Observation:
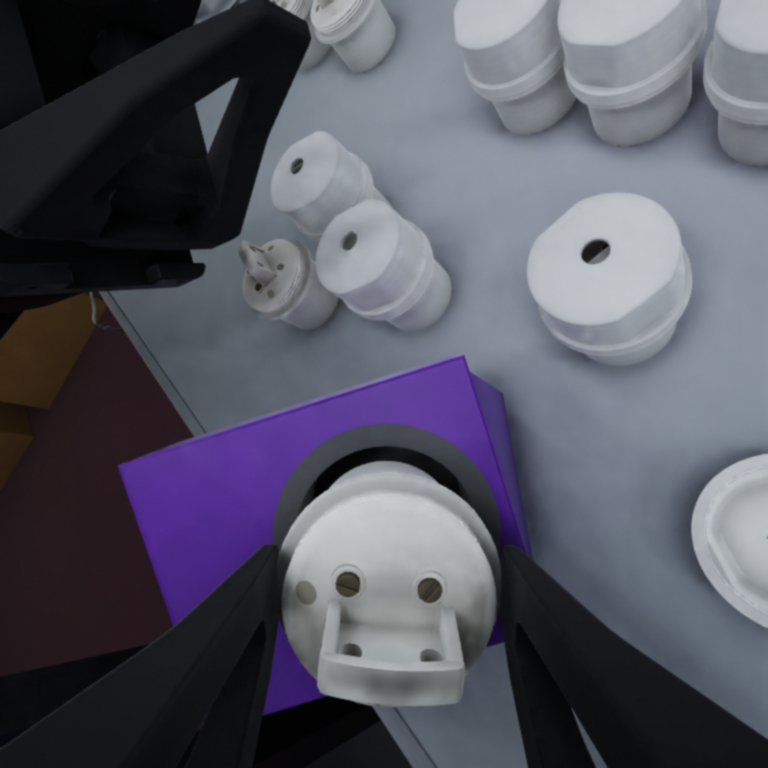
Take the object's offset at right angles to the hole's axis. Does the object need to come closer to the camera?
No.
